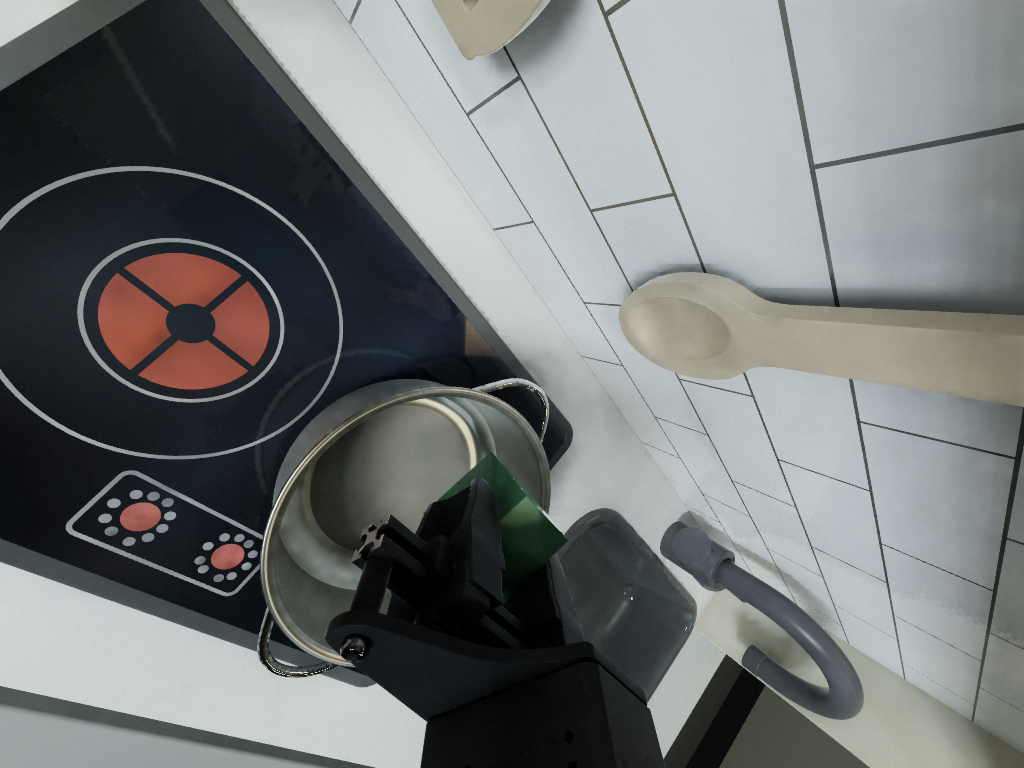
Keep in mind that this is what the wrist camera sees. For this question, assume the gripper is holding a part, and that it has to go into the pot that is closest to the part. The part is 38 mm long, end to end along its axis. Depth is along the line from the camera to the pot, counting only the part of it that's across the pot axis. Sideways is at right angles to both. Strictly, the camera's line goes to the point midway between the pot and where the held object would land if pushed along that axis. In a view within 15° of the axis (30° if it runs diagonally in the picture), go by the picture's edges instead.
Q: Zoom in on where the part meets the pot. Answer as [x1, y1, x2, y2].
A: [110, 168, 710, 768]
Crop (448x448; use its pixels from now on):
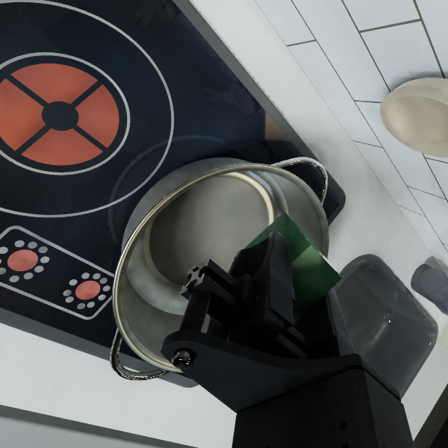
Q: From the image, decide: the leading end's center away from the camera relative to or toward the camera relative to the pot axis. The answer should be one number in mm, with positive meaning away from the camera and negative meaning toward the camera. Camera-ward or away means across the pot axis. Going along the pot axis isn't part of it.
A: -0.4
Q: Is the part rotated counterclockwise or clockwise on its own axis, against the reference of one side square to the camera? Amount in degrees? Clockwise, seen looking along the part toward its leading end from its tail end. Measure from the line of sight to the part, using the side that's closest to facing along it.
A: Counterclockwise, 14.0 deg
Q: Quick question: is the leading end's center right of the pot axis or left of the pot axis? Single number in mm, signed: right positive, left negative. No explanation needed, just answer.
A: 20.9
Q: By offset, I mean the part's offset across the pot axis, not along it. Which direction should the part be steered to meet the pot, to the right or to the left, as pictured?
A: It should be steered to the left.
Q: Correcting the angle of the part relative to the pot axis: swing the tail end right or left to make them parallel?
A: Right
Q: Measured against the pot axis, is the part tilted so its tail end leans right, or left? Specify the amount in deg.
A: Left, 9.6 deg
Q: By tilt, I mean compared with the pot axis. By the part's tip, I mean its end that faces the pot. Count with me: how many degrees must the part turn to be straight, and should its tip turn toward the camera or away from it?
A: 6.3 degrees, toward the camera.
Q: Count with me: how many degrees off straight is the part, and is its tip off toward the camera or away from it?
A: 6.3 degrees, away from the camera.
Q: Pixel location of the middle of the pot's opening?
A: [241, 271]
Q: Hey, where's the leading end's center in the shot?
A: [274, 248]
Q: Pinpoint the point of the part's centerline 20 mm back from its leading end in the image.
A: [285, 268]
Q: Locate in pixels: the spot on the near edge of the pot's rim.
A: [173, 198]
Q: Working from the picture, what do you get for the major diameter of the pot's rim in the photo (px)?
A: 229 px
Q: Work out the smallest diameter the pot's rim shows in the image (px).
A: 170 px
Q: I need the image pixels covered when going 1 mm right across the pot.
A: 1.9
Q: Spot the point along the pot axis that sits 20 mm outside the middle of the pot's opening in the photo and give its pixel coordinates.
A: [256, 291]
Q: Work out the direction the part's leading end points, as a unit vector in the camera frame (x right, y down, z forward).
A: [-0.35, -0.23, 0.91]
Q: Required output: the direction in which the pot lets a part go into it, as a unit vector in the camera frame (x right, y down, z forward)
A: [-0.53, -0.21, 0.82]
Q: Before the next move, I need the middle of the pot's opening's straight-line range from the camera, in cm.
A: 18.3 cm
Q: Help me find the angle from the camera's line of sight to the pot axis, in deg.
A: 38.2 deg
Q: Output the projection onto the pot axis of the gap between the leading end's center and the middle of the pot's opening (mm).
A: 6.2 mm
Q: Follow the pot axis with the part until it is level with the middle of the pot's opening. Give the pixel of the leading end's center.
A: [269, 243]
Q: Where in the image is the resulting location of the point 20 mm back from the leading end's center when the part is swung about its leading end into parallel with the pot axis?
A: [292, 266]
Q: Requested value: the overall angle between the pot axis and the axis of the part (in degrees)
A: 11.5 deg
